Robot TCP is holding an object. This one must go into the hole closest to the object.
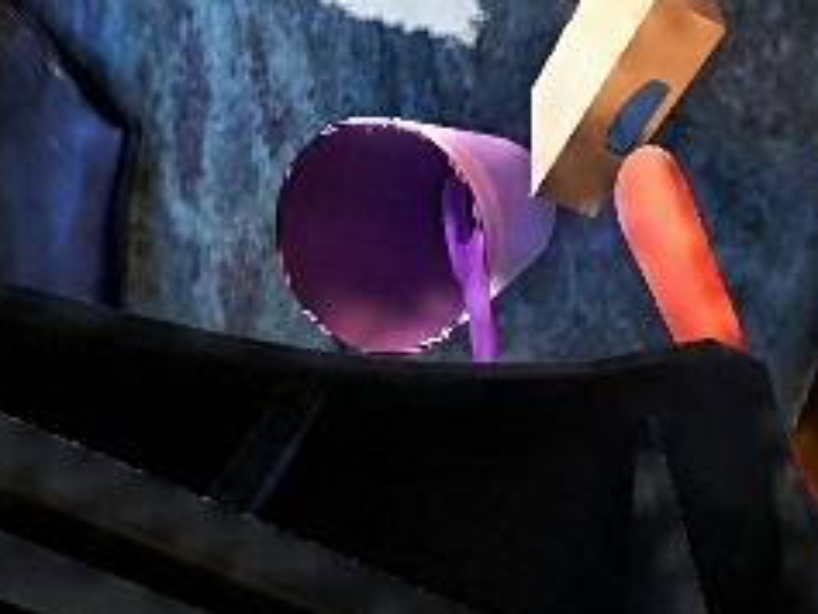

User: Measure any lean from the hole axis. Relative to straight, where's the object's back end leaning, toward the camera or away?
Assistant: It's leaning toward the camera.

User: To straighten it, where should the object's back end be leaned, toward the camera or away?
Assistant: It should be leaned away from the camera.

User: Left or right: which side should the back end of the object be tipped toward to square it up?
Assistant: Left

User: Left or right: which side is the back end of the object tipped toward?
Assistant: Right
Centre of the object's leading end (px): [633, 165]
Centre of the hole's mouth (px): [632, 117]
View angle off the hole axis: 37°
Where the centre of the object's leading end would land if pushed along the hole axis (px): [626, 120]
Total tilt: 11°
